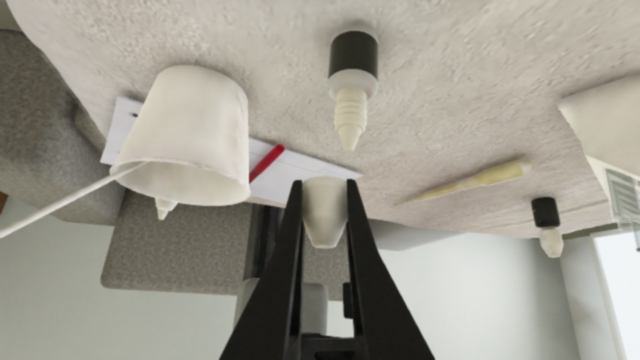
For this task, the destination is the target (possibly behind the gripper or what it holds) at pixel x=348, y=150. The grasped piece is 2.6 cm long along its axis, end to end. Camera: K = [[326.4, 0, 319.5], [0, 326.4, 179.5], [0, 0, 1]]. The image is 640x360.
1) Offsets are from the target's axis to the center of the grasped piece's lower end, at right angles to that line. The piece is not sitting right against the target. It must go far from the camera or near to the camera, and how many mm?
Near to the camera, by 8.0 mm.
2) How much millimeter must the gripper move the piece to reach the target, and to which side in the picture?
9.1 mm to the right
